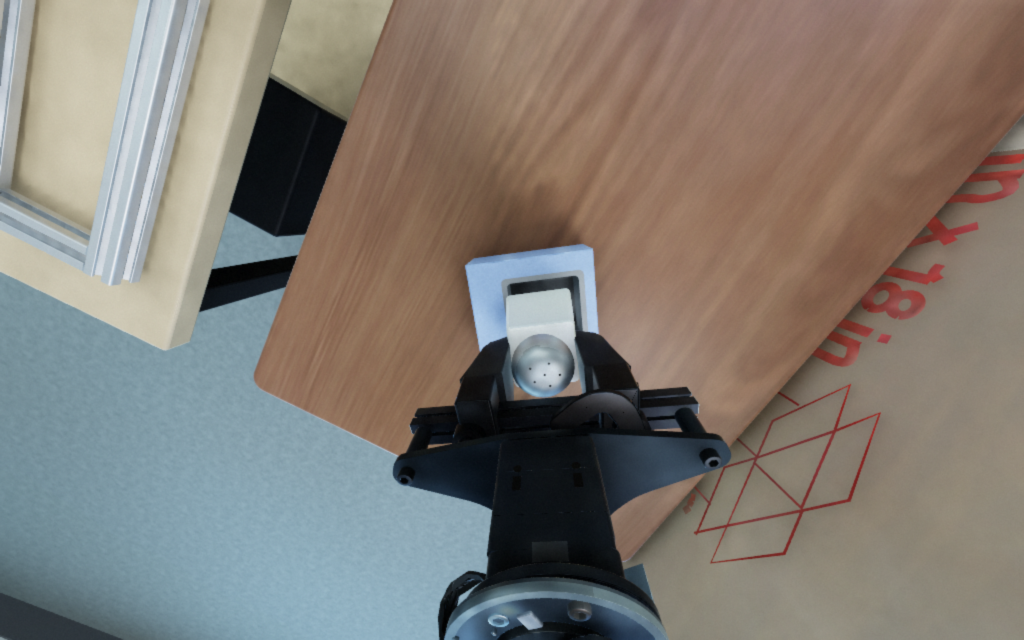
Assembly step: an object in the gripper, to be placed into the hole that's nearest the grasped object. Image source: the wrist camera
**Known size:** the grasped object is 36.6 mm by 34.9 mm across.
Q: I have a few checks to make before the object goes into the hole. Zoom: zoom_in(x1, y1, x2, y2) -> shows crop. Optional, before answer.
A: zoom_in(430, 220, 620, 410)
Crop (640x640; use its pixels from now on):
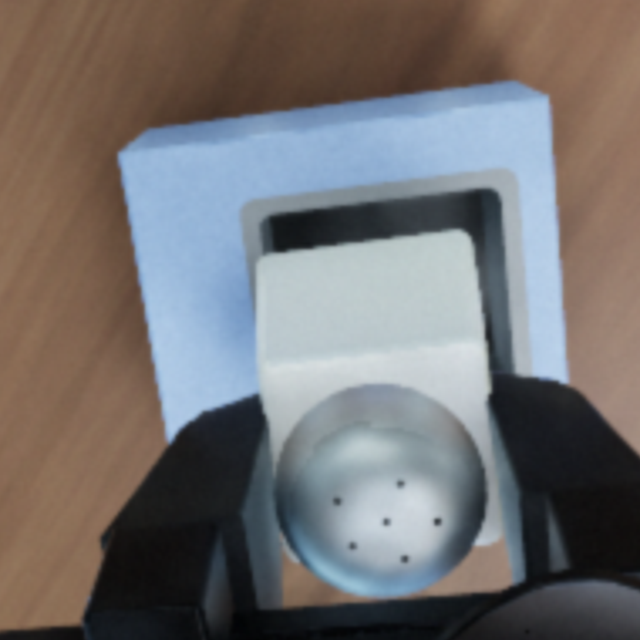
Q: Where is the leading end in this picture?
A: (373,338)
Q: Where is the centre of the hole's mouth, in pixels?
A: (390,312)
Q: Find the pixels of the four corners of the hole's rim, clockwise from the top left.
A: (257,216), (500,185), (517,404), (288,430)
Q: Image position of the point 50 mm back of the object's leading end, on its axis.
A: (382,444)
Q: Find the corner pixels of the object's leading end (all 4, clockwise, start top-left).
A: (255,254), (469,226), (488,419), (283,443)
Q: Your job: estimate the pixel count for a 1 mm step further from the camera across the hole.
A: 5.5
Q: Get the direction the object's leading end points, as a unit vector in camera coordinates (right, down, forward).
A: [0.06, -0.28, 0.96]
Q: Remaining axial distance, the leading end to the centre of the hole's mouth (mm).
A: 1.3 mm
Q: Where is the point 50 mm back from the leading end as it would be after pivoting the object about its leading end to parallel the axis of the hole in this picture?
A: (390,447)
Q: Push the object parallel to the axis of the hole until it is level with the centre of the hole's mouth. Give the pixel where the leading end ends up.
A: (373,336)
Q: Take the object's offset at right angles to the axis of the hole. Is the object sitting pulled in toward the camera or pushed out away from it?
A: Pushed out away from the camera, 3.7 mm.
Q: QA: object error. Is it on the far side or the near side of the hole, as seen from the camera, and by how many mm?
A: Far side, 3.7 mm
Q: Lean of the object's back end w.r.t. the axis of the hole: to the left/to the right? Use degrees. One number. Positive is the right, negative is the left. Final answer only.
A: -1
